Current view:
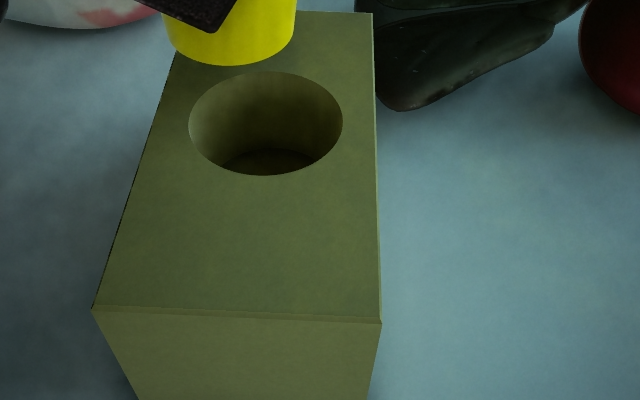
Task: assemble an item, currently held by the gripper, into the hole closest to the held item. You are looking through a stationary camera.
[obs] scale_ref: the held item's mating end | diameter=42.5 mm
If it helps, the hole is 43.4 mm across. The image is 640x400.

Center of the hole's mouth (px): (266, 119)
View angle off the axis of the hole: 48°
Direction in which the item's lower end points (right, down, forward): [-0.04, 0.64, 0.76]
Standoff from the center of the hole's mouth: 13.2 mm
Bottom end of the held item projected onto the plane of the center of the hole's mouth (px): (234, 64)
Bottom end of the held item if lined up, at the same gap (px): (263, 81)
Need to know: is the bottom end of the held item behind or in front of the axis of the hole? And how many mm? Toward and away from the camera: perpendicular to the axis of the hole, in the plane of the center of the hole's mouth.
Behind, 25.9 mm
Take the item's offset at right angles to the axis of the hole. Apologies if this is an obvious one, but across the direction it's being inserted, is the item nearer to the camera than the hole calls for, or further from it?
further
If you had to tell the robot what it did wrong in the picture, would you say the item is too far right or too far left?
I'd say it's too far left.
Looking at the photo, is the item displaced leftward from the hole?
Yes
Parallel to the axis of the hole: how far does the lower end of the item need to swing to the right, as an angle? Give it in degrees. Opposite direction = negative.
1
